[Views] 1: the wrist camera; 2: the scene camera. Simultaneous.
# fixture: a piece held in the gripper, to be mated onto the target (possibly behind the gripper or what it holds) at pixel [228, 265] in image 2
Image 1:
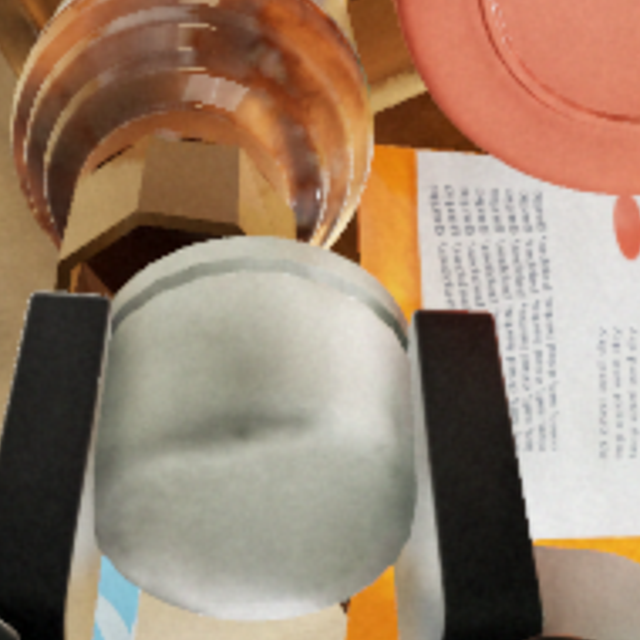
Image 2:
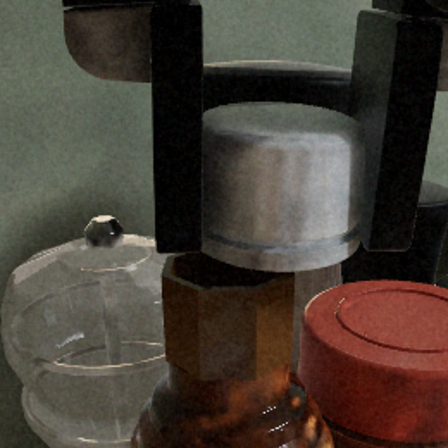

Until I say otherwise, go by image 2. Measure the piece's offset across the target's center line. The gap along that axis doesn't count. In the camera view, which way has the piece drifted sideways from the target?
To the right
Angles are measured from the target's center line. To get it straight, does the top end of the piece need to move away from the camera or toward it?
Away
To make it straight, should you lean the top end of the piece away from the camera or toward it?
away
